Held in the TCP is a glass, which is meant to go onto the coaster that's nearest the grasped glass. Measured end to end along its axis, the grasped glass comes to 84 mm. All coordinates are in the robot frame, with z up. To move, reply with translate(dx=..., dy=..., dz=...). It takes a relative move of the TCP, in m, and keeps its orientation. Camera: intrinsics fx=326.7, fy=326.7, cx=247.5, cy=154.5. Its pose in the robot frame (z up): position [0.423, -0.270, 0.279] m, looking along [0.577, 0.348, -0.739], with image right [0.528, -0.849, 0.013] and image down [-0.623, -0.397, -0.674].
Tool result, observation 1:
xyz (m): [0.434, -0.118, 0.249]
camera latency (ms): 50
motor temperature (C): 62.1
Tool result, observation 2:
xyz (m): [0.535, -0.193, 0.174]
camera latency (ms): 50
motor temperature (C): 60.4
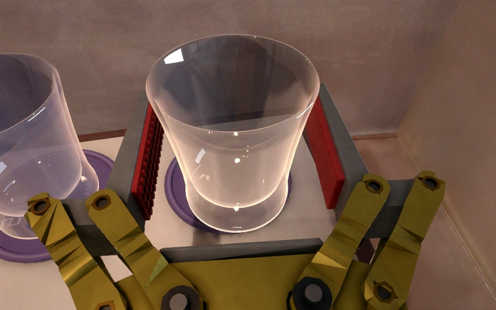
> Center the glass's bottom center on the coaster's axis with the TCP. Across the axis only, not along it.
translate(dx=0.015, dy=0.017, dz=0.000)

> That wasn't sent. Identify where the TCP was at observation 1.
[0.434, -0.118, 0.249]

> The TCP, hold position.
translate(dx=0.000, dy=0.000, dz=0.000)
